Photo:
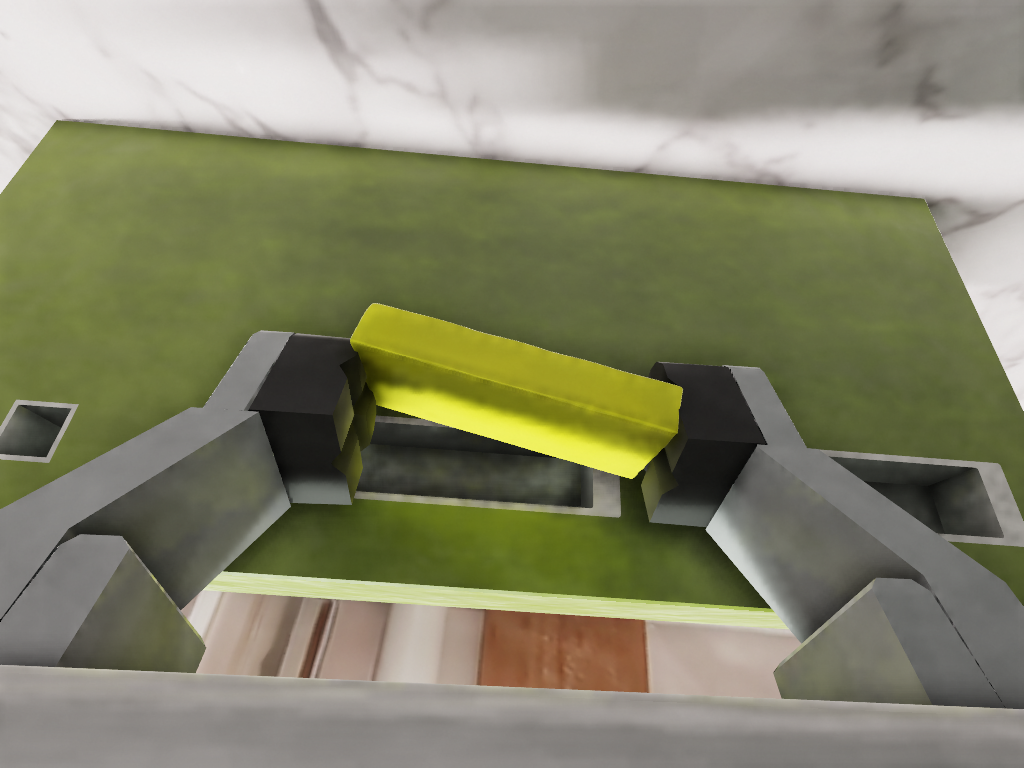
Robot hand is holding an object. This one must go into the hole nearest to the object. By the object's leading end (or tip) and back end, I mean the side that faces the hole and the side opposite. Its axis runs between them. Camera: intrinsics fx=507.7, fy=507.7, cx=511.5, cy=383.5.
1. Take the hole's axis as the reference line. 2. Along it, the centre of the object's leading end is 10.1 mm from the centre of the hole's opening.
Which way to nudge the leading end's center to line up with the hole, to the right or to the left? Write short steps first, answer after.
Leading end at [507, 422], hole at [453, 461]
Gap along the axis ≈ 10.1 mm
Pushed straight in, it lands at [504, 445]
Its miss has a component of 50.2 px to the right
Scale that way ≈ 5.65 px/mm
Offset = 50.2 / 5.65 = 8.9 mm
So: left

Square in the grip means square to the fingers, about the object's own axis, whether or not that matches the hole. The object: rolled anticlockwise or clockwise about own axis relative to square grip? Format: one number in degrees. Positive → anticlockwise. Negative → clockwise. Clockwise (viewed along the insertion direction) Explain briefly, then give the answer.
Across its leading end, its midline runs from [381, 386] to [637, 460]
Square in the fingers, that would run from [373, 413] to [638, 431]
So it's rolled about 13° clockwise
So: -13

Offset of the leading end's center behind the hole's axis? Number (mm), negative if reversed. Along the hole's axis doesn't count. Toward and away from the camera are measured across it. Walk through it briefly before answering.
Leading end at [507, 422], hole at [453, 461]
Gap along the axis ≈ 10.1 mm
Pushed straight in, it lands at [504, 445]
Its miss has a component of 16.4 px away from the viewer
Scale that way ≈ 5.34 px/mm
Offset = 16.4 / 5.34 = 3.1 mm
So: 3.1

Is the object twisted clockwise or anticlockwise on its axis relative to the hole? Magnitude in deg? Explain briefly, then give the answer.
Across its leading end, its midline runs from [381, 386] to [637, 460]
Matched to the hole, that would run from [373, 411] to [638, 433]
So it's rolled about 12° clockwise
So: clockwise, 12°

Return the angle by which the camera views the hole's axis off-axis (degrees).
20°

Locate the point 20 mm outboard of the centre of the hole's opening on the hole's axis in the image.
[448, 413]

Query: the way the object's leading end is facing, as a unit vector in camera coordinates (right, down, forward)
[-0.07, 0.46, 0.88]

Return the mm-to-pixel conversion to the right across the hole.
5.7
